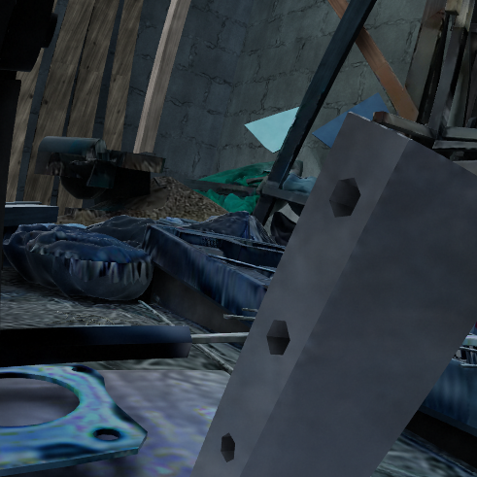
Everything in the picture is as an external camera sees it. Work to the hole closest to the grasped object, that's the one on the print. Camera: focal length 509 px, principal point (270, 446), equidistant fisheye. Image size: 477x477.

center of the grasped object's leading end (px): (183, 341)
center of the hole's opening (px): (277, 338)
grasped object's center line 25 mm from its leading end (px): (31, 346)
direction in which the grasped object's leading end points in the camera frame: [0.79, -0.12, 0.60]
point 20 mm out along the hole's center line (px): (175, 330)
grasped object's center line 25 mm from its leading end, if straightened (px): (30, 336)
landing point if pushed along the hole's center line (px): (274, 346)
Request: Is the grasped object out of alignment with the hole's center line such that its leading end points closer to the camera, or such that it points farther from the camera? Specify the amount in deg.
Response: farther, 3 degrees
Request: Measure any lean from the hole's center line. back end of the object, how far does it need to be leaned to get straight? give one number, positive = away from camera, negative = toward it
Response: +3°
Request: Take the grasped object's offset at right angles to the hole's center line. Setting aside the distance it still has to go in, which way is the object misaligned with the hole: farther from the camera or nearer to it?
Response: Farther
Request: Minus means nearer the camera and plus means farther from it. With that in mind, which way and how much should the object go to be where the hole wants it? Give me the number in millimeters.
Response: -0.9 mm
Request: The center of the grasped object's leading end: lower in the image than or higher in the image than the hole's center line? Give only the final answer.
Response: lower
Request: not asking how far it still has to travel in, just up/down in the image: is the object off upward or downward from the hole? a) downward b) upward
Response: a
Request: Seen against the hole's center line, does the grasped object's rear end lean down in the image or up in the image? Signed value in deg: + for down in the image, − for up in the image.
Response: 3
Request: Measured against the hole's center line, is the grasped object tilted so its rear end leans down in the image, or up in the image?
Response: down
